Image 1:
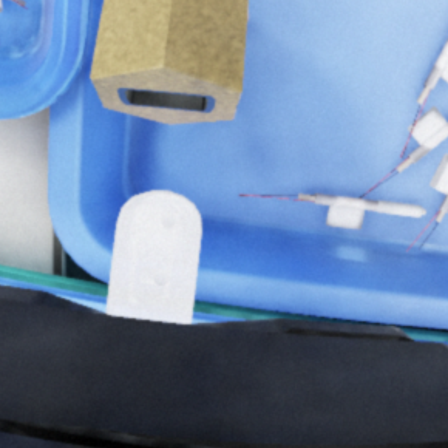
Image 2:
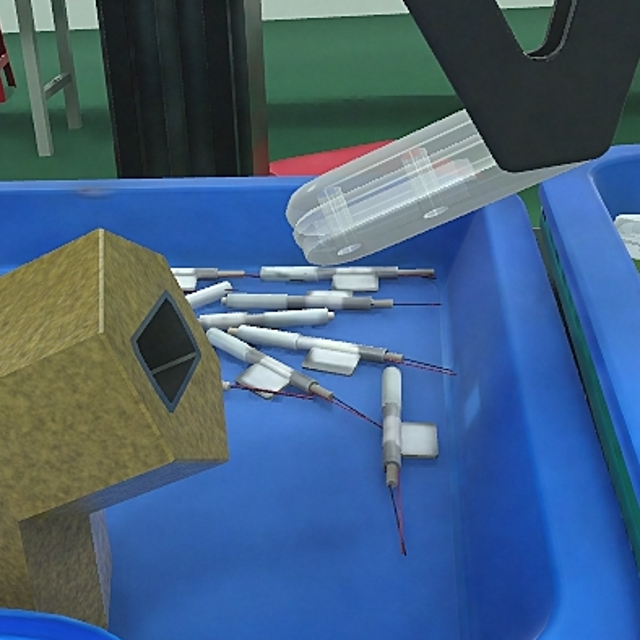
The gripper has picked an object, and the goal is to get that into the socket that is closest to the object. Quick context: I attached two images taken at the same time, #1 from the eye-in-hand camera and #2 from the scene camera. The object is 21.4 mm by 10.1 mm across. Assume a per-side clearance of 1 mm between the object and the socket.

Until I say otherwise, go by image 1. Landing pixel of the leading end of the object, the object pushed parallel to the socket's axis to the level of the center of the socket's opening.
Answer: (174, 91)
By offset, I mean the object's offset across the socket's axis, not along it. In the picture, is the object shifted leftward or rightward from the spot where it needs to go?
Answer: It's shifted rightward.
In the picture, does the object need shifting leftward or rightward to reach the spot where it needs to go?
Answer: It needs shifting leftward.
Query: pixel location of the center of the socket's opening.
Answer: (166, 100)
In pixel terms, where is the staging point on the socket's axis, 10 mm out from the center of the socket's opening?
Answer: (162, 133)
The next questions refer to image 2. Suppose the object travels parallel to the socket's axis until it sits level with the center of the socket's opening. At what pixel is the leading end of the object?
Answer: (151, 304)
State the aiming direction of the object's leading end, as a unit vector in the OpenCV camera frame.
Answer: [-0.88, 0.35, 0.33]
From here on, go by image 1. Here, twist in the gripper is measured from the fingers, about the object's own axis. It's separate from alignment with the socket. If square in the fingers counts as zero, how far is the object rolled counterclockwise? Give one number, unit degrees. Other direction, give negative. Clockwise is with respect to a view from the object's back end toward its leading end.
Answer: -23
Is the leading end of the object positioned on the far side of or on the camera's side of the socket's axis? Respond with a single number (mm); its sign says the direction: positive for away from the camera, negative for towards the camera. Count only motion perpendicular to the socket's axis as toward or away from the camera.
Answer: -8
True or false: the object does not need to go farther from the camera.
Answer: False
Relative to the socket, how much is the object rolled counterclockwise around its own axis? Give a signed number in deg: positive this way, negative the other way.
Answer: -27
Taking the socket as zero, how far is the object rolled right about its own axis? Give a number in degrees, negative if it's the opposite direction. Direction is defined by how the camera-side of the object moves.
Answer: 27
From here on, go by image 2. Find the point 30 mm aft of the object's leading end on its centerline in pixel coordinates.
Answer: (473, 161)
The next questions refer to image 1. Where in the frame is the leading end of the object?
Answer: (163, 192)
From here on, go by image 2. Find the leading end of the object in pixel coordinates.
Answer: (297, 239)
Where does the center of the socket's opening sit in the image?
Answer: (168, 348)
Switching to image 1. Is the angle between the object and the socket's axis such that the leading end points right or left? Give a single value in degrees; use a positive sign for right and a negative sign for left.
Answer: 0
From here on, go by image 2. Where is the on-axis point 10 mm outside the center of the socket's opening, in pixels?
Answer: (219, 326)
